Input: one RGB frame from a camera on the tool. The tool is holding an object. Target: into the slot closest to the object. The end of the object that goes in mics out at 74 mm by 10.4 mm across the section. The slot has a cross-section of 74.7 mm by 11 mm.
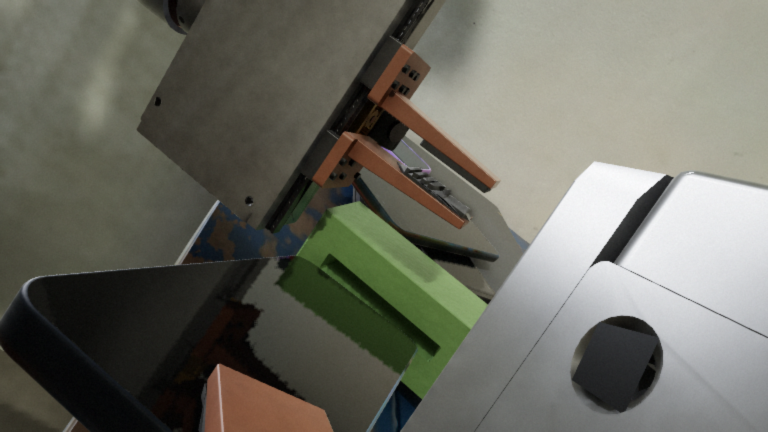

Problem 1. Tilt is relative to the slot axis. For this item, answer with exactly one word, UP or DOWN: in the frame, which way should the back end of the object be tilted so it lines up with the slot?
DOWN
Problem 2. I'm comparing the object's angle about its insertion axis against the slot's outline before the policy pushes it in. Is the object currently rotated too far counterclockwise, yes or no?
Yes.
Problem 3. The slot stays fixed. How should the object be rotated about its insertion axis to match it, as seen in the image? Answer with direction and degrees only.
clockwise 3 degrees
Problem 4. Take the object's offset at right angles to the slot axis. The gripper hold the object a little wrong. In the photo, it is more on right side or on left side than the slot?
Left side
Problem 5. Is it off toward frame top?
Yes
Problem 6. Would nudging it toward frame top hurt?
Yes
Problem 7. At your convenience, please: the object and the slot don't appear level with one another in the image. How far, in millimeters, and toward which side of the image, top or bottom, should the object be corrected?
Toward the bottom, 3.3 mm
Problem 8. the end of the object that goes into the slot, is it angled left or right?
left
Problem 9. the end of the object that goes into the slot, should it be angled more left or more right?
right
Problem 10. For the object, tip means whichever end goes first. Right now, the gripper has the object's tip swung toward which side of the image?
Left
